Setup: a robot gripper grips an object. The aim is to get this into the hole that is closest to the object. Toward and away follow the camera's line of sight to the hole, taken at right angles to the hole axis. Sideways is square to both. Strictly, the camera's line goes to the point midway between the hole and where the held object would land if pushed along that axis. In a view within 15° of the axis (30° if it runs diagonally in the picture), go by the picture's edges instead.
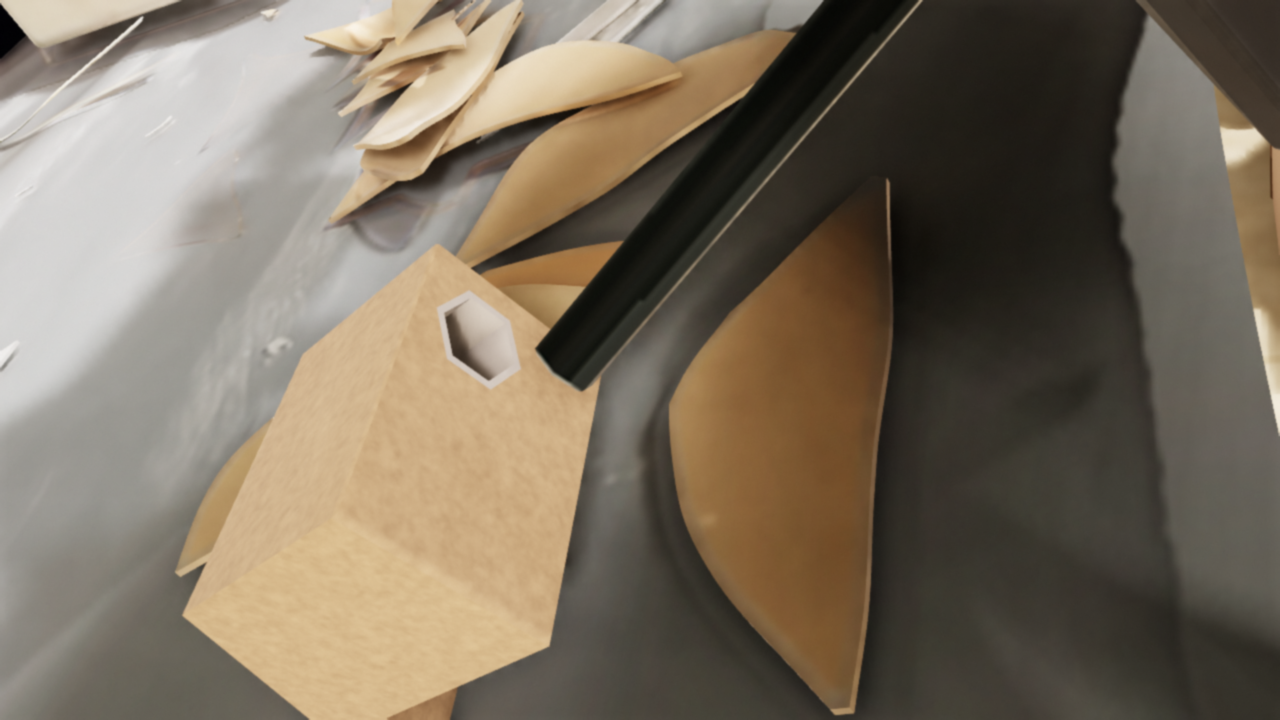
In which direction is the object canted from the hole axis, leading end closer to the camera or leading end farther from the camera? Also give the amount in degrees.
20° closer
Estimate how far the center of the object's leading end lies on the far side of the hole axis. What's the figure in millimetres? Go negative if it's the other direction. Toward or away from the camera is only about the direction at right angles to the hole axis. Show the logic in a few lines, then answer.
Leading end at (560,370), hole at (479,338)
Gap along the axis ≈ 11.8 mm
Pushed straight in, it lands at (500,410)
Its miss has a component of 23.7 px closer to the camera
Scale that way ≈ 5.04 px/mm
Offset = 23.7 / 5.04 = 4.7 mm
Answer: -4.7
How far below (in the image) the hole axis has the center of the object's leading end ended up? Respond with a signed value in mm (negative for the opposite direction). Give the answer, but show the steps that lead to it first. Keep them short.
Leading end at (560,370), hole at (479,338)
Gap along the axis ≈ 11.8 mm
Pushed straight in, it lands at (500,410)
Its miss has a component of 70.4 px down in the image
Scale that way ≈ 7.63 px/mm
Offset = 70.4 / 7.63 = 9.2 mm
Answer: 9.2
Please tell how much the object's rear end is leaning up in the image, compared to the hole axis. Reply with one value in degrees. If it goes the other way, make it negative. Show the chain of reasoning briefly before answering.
Leading end at (560,370)
50 mm back along its center line: (835,46)
If it were straight, that would be at (898,151)
The difference has a component of 124.7 px up in the image
At about 9.55 px/mm, that's 124.7 / 9.55 = 13.1 mm
Its rear end leans asin(13.1 / 50) = 15° that way, so its leading end points down in the image
Answer: 15
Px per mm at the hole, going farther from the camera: 4.9
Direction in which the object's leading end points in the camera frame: [-0.63, 0.73, 0.26]
